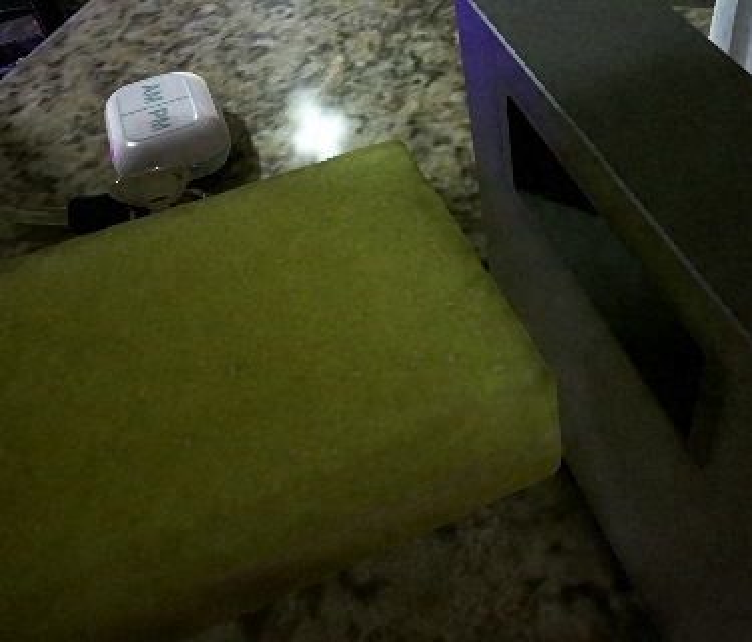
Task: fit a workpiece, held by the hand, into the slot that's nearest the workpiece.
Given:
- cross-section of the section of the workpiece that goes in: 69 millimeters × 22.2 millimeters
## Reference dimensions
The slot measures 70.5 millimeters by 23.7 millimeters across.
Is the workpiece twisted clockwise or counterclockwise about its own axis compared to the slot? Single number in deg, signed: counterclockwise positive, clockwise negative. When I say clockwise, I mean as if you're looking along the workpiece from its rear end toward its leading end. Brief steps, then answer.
Across its leading end, its midline runs from (467, 229) to (483, 324)
Matched to the slot, that would run from (469, 232) to (481, 321)
So it's rolled about 5° counterclockwise
Answer: 5

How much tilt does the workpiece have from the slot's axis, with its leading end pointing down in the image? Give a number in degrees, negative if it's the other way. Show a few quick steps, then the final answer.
Leading end at (476, 279)
50 mm back along its center line: (178, 390)
If it were straight, that would be at (178, 385)
The difference has a component of 4.8 px down in the image
At about 6.48 px/mm, that's 4.8 / 6.48 = 0.7 mm
Its rear end leans asin(0.7 / 50) = 1° that way, so its leading end points up in the image
Answer: -1

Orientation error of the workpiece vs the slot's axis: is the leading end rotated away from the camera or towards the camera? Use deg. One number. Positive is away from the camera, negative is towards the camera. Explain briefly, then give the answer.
If it were straight, the workpiece would be seen about 80° from end-on
It's seen about 78° from end-on
Its rear end leans 80 - 78 = 2° towards the camera, so its leading end points away from the camera
Answer: 2

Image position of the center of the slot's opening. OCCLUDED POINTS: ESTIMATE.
(588, 250)

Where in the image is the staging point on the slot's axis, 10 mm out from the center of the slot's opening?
(536, 269)

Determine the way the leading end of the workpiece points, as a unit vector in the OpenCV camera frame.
[0.91, -0.35, 0.23]

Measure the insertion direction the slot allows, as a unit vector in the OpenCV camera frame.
[0.92, -0.34, 0.20]

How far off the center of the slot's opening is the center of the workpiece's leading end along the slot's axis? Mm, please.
20.7 mm

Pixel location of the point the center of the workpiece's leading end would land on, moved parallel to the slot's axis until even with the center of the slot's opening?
(586, 240)
